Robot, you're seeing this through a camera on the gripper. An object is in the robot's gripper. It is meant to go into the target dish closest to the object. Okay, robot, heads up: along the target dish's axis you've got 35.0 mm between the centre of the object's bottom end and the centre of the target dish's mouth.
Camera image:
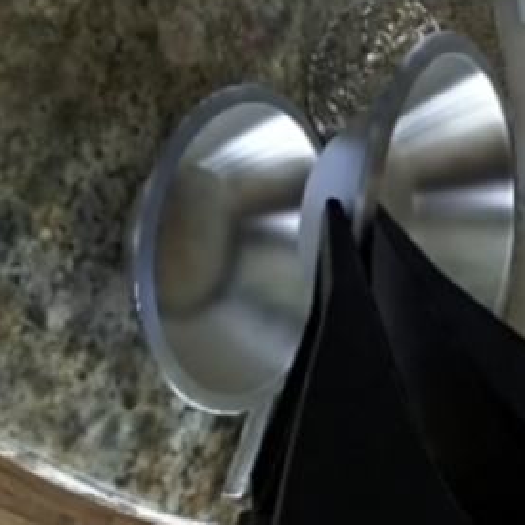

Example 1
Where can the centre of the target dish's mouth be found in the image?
[265, 252]
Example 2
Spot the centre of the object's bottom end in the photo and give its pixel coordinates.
[356, 222]
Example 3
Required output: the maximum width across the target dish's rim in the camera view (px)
297 px
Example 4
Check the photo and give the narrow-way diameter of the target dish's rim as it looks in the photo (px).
176 px
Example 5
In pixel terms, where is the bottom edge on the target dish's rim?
[254, 394]
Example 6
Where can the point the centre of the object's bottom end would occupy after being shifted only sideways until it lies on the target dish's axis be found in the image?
[341, 259]
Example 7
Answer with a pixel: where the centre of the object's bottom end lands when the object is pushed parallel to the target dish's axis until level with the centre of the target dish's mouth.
[283, 218]
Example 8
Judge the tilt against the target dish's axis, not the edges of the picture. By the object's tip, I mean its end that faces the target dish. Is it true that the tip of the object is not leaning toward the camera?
Yes
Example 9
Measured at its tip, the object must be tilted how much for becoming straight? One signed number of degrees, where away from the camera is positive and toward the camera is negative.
-11°
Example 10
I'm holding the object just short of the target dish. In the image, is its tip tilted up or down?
Up
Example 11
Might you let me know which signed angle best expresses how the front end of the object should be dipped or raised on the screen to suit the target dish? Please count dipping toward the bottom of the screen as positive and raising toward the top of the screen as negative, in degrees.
+4°
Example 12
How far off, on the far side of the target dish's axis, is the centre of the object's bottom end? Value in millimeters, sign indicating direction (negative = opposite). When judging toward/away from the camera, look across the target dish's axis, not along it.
12
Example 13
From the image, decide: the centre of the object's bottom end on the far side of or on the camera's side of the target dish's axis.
Far side
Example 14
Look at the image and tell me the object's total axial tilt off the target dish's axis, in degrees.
11 degrees
